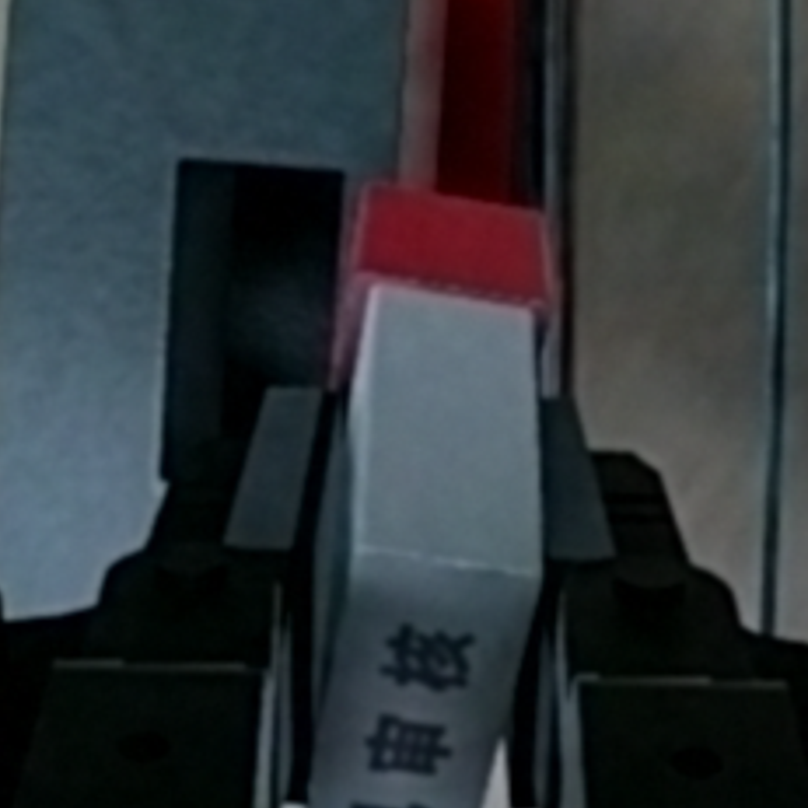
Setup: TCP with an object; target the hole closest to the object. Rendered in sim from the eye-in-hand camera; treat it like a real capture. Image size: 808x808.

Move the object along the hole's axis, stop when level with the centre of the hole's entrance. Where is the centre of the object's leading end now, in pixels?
(434, 344)
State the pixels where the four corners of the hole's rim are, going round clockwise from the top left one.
(177, 157), (345, 168), (323, 498), (157, 483)
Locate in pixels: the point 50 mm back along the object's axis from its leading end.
(412, 636)
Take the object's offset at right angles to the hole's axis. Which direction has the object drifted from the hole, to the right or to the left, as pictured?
It has drifted to the right.
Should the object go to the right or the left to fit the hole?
It should go to the left.
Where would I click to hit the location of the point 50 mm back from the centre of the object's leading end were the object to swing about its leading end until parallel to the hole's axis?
(371, 407)
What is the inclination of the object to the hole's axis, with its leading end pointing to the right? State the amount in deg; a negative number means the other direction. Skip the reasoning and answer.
-3
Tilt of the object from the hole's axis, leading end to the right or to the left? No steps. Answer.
Left
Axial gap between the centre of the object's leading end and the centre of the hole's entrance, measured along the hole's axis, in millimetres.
Unclear from nearly end-on: probably 1 to 23 mm. A side view would settle it.
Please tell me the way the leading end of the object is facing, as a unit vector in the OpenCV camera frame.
[0.01, -0.40, 0.91]
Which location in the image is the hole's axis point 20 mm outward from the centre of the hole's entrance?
(215, 340)
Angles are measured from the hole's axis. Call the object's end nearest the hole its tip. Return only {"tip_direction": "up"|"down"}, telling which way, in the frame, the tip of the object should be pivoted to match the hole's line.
{"tip_direction": "down"}
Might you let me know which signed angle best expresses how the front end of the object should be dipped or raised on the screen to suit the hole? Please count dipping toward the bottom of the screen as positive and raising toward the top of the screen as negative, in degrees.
+22°
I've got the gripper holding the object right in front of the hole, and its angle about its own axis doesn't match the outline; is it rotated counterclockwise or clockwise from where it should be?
It's rotated 7° clockwise from where it should be.
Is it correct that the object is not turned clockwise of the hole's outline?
No
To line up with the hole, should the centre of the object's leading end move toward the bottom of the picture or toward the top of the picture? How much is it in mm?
Up, 1.7 mm
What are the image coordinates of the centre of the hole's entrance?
(249, 327)
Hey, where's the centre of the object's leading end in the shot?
(423, 355)
